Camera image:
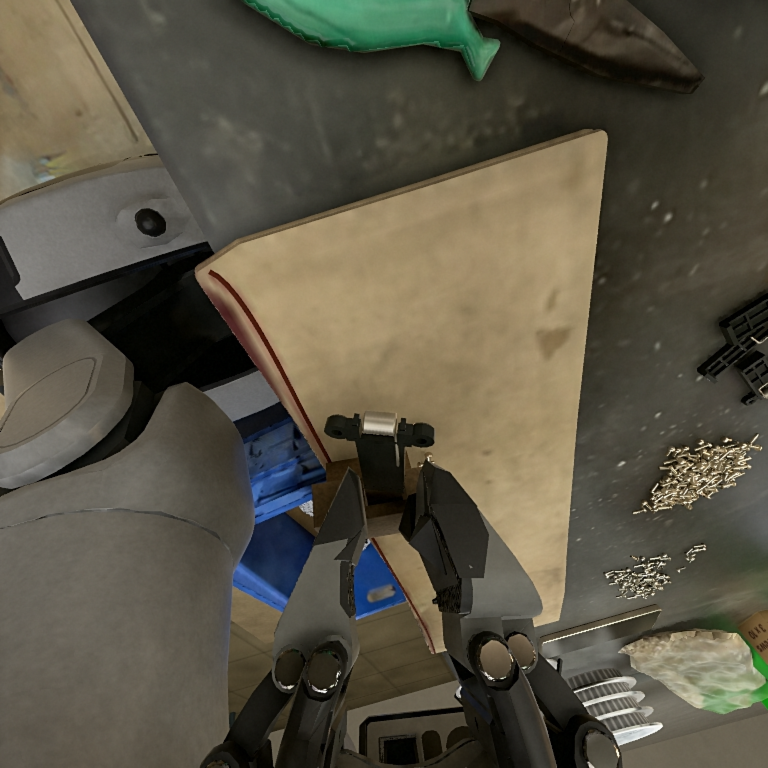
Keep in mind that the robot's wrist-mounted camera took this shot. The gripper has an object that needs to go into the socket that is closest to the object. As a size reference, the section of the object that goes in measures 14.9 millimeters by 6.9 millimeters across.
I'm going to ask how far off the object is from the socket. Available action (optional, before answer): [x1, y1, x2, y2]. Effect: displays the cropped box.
[330, 410, 450, 530]
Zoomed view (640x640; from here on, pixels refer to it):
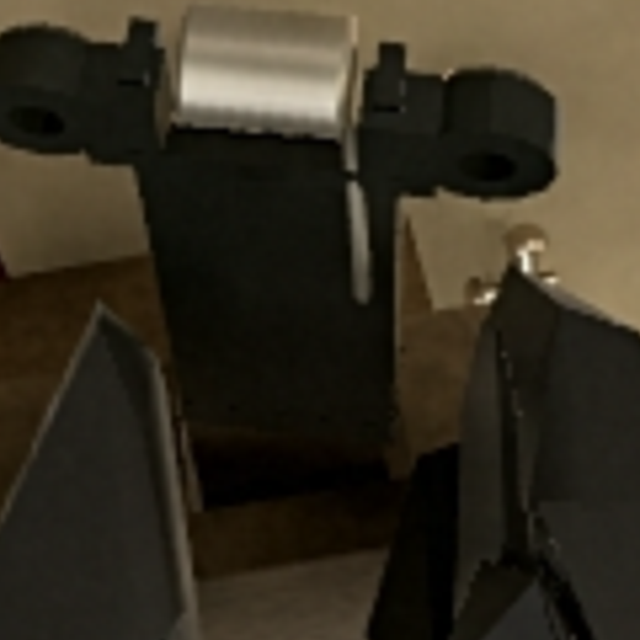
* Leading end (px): (295, 395)
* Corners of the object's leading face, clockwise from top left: (201, 339), (402, 362), (393, 453), (186, 429)
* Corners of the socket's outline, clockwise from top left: (176, 395), (392, 359), (414, 475), (191, 512)
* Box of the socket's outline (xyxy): [176, 359, 414, 512]
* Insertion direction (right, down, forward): [0.02, 0.53, 0.85]
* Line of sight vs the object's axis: 22°
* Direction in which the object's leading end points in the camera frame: [0.03, 0.61, 0.79]
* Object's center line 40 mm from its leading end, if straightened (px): (279, 178)
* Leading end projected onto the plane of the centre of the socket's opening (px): (298, 434)

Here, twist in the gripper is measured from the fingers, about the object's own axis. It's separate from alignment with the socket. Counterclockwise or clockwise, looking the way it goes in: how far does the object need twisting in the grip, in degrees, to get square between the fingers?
counterclockwise, 11 degrees

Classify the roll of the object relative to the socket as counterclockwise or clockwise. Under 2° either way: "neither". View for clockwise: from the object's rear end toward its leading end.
Clockwise

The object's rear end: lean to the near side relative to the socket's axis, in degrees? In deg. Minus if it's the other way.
-5

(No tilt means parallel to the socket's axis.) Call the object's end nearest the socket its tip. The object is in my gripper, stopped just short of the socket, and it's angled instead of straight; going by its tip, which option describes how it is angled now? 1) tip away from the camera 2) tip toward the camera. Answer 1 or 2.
2
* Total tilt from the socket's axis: 5°
